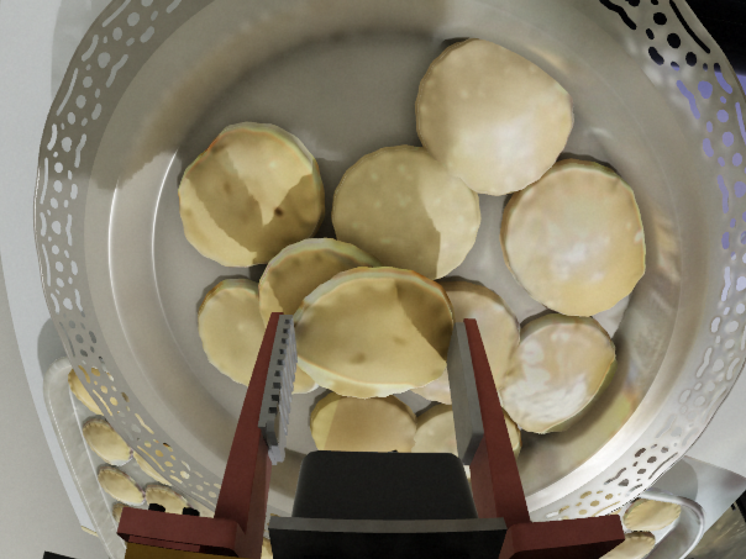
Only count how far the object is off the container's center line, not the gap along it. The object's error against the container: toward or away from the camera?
Away
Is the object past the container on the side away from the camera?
Yes
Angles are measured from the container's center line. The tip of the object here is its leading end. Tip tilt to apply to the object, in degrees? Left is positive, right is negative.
-8°
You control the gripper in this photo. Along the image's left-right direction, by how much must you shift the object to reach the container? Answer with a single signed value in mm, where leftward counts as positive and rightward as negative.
+0.8 mm
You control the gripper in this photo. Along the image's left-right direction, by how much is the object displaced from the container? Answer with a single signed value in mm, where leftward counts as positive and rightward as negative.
-0.8 mm
